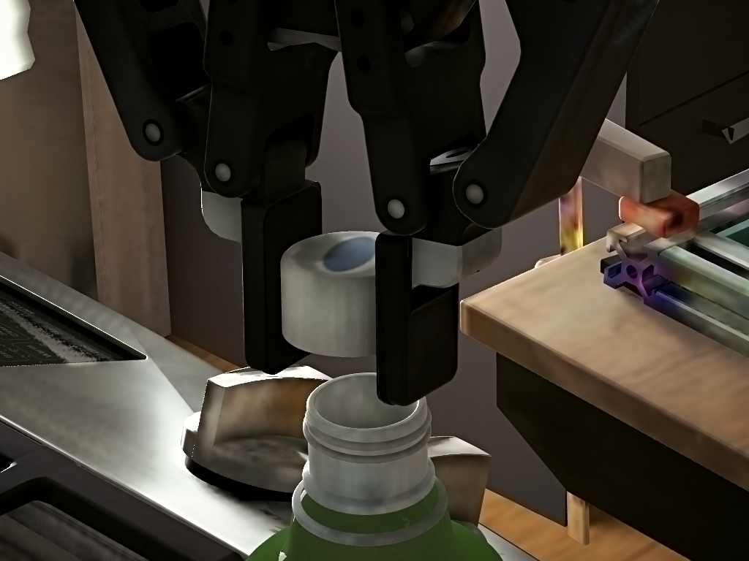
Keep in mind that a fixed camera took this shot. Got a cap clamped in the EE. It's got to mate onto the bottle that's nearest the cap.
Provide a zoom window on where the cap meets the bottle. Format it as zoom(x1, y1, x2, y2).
zoom(160, 210, 490, 540)
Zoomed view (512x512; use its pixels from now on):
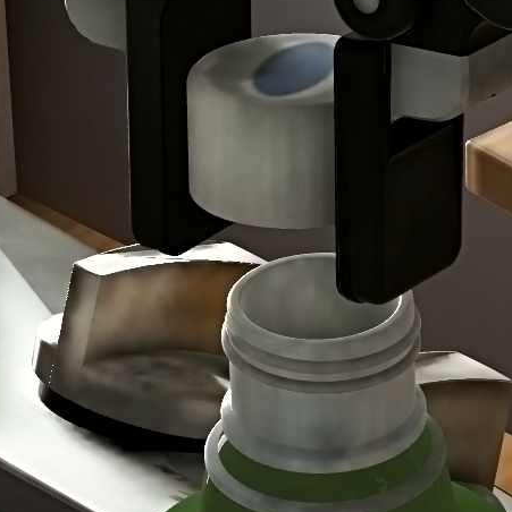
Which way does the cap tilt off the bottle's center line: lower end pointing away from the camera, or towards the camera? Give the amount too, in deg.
Towards, 6.5°
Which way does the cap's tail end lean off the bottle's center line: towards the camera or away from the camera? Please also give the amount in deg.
Away, 6.5°
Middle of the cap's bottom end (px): (299, 185)
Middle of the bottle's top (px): (320, 296)
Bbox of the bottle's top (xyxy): [227, 250, 414, 345]
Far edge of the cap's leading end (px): (299, 144)
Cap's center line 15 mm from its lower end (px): (296, 82)
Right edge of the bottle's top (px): (414, 294)
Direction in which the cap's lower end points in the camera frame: [0.03, 0.93, 0.37]
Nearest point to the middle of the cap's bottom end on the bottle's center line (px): (317, 183)
